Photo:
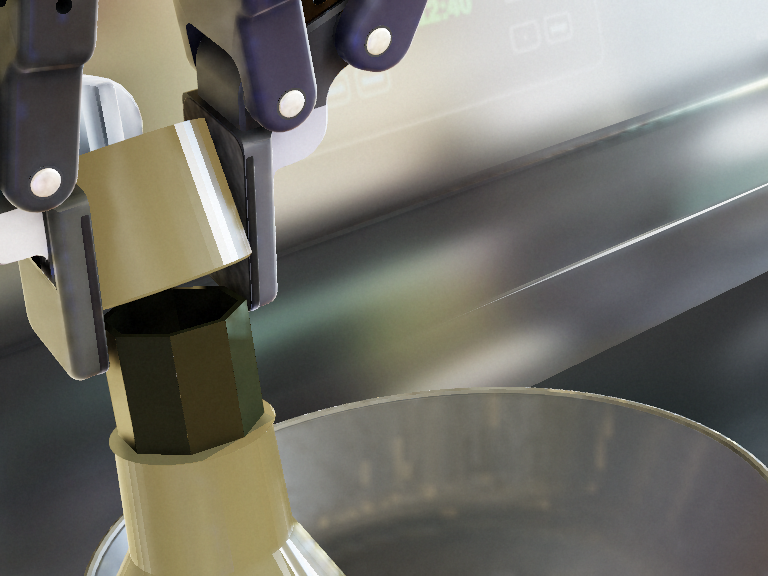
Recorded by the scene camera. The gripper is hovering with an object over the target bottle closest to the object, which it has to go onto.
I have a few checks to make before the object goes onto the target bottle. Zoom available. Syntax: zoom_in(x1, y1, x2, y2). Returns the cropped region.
zoom_in(0, 90, 330, 420)
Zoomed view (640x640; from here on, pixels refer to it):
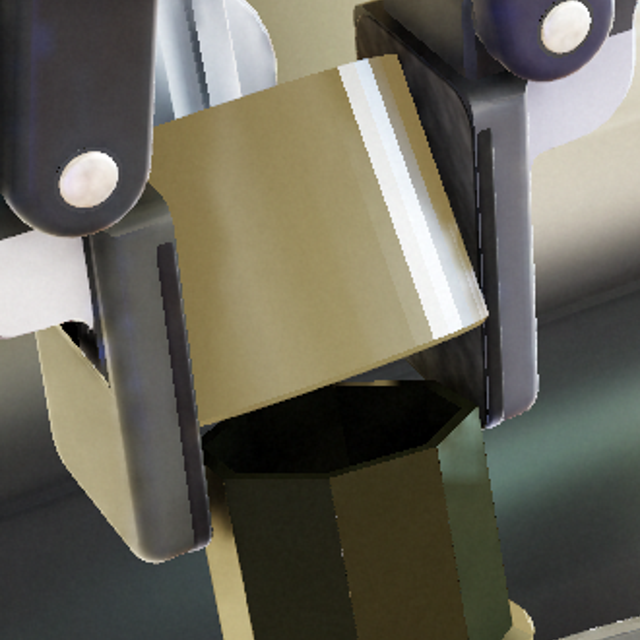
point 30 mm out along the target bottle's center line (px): [276, 109]
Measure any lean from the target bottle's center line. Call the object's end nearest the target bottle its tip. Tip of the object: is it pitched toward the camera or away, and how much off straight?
Toward, 14.9°
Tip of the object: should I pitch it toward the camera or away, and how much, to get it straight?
Away, 14.9°
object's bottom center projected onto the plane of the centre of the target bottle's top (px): [333, 424]
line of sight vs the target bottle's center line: 71.3°
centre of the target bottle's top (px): [333, 427]
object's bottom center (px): [324, 377]
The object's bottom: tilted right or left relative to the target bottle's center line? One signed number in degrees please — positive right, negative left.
9.6
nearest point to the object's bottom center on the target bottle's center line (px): [324, 379]
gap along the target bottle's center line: 4.6 mm
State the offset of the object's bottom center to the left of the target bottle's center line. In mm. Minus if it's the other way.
0.0
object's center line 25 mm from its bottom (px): [230, 116]
